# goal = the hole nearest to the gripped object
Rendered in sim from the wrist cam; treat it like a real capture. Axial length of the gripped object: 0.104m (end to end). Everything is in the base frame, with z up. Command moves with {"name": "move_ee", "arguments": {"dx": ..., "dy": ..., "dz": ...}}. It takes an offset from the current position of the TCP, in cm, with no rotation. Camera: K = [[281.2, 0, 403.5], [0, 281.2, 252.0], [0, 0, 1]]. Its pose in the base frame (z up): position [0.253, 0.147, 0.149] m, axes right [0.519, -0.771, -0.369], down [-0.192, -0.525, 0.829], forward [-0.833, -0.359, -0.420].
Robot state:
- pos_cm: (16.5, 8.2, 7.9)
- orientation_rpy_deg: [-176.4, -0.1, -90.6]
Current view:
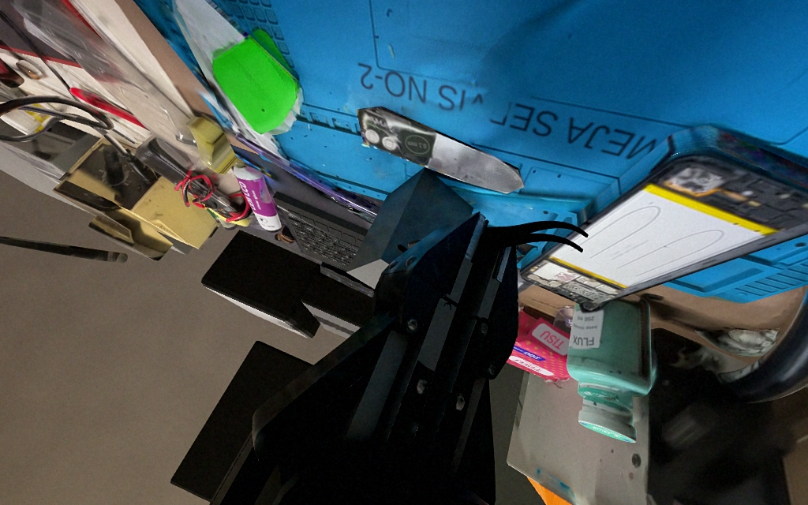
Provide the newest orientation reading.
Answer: [-176.4, -0.1, -90.6]

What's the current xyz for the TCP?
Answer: (16.5, 8.2, 7.9)

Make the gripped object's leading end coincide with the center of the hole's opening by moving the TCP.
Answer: {"name": "move_ee", "arguments": {"dx": -1.1, "dy": -0.1, "dz": -0.1}}

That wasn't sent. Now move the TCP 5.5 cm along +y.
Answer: {"name": "move_ee", "arguments": {"dx": 0.0, "dy": 5.5, "dz": 0.0}}
